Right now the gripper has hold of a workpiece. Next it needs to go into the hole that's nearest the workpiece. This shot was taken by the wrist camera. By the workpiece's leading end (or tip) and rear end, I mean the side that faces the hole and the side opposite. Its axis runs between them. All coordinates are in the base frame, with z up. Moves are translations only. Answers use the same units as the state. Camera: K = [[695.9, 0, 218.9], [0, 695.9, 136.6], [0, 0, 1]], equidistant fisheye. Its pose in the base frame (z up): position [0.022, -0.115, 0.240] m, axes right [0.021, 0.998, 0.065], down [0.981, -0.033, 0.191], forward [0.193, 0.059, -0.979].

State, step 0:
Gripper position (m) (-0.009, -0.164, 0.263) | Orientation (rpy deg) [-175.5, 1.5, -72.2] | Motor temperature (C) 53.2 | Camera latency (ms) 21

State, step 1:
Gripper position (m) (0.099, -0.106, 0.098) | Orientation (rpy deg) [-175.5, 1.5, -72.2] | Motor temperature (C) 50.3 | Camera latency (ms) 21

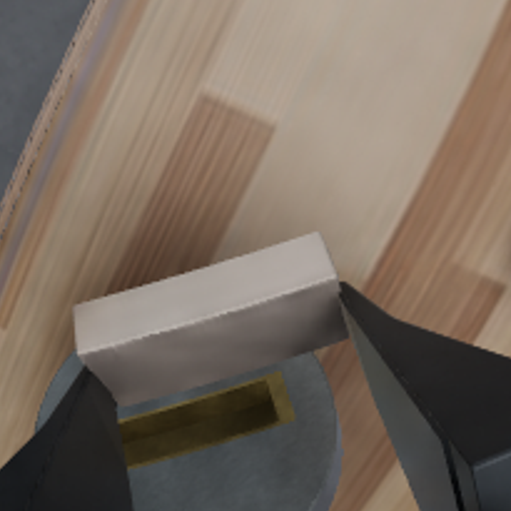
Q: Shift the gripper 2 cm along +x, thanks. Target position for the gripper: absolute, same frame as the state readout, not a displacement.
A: (0.119, -0.106, 0.098)
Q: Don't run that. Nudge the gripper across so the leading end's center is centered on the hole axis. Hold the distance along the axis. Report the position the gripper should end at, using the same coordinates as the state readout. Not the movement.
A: (0.106, -0.130, 0.098)
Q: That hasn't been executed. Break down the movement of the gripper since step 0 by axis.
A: (0.108, 0.058, -0.165)
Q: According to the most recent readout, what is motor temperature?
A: 50.3 C
